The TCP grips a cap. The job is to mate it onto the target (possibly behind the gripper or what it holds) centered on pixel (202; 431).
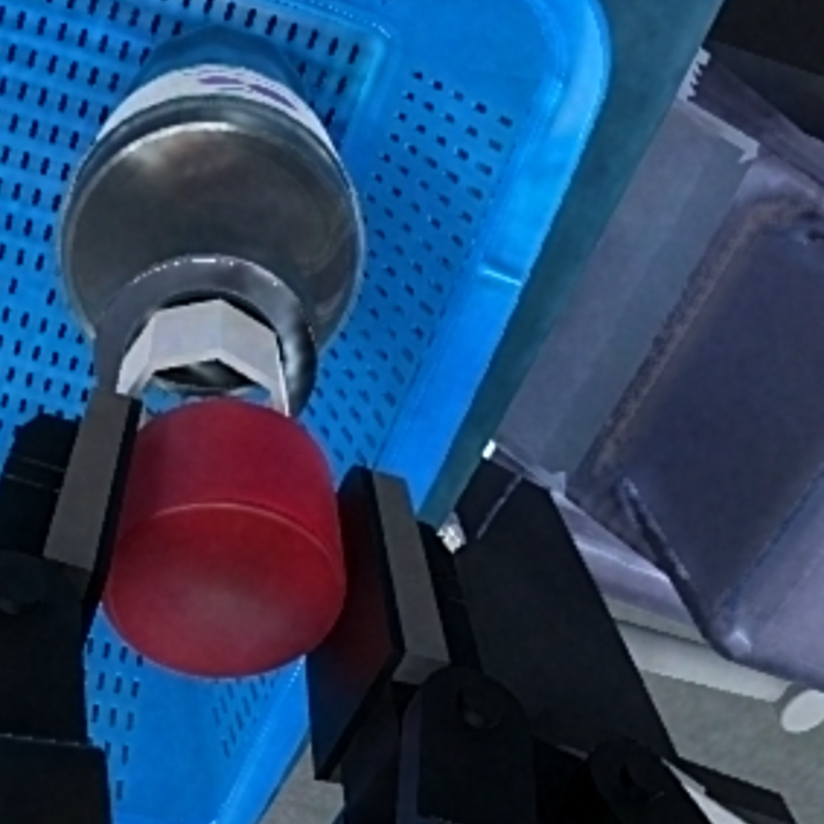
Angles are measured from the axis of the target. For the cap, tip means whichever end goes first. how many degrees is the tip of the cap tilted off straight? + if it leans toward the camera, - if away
+4.2°
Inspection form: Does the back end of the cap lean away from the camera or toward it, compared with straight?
The back end leans 4.2° away from the camera.
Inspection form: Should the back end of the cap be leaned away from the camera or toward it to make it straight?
The back end should be leaned 4.2° toward the camera.
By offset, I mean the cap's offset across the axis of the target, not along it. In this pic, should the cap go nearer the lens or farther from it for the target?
Nearer
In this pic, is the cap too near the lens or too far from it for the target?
Too far
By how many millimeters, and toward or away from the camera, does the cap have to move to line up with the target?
8 mm toward the camera.
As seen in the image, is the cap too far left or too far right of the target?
Too far right
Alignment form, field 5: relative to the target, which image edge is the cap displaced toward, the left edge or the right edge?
Right edge
